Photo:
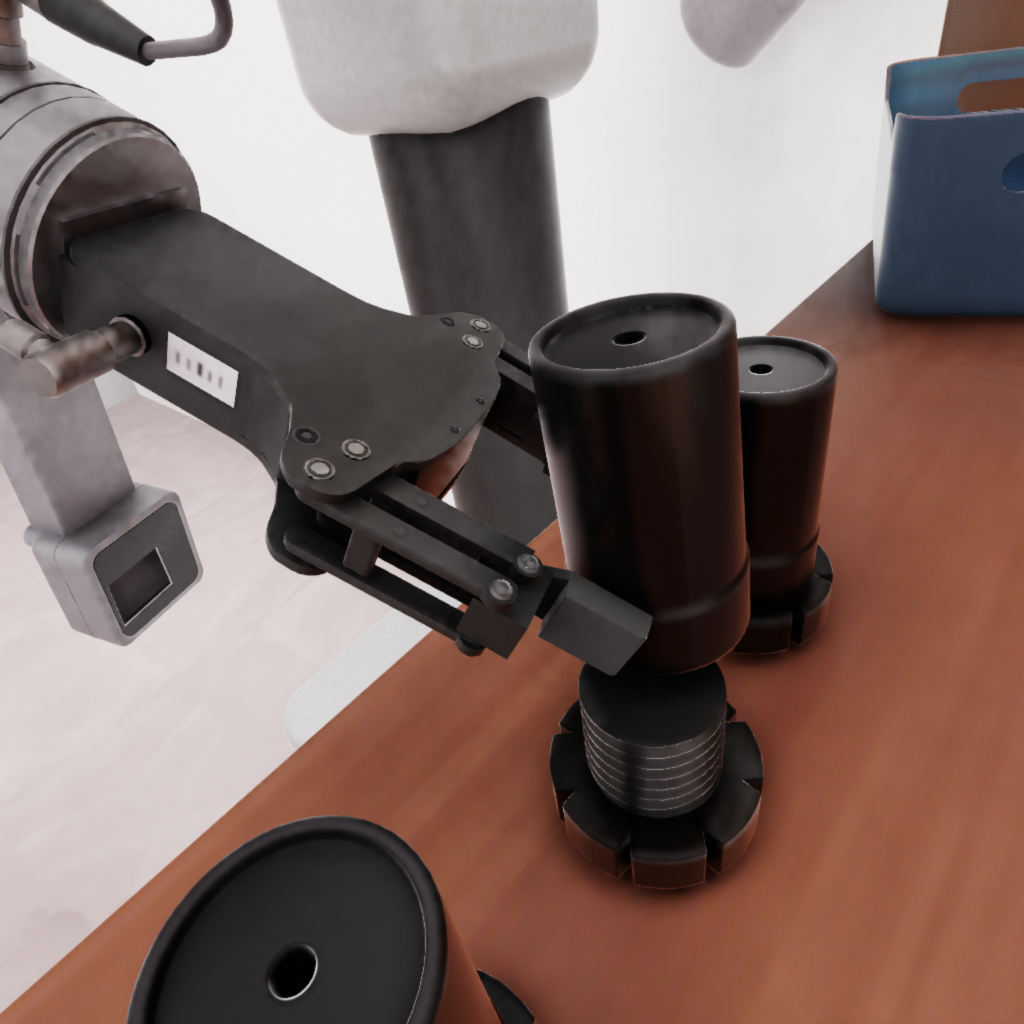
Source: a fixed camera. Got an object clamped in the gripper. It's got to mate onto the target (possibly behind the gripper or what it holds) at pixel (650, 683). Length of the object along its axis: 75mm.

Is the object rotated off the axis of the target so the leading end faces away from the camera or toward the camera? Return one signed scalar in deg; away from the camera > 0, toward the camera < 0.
-1

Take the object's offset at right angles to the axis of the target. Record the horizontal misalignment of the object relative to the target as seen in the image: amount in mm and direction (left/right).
2.8 mm right

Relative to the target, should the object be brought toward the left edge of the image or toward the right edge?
It should be brought toward the left edge.

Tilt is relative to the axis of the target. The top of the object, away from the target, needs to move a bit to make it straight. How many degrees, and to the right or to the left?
4° to the right

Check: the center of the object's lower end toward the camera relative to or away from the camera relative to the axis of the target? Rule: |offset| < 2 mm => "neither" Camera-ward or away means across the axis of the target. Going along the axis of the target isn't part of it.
away
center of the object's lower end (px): [660, 609]
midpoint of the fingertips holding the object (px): [649, 567]
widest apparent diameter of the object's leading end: 174 px
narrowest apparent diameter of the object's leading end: 121 px
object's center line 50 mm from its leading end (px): [640, 440]
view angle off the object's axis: 46 deg
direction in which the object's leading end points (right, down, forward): [0.20, 0.80, 0.56]

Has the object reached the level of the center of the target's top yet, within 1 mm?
no
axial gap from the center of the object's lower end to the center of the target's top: 8.0 mm
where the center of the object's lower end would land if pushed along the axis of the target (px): [660, 631]
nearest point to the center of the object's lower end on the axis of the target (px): [649, 661]
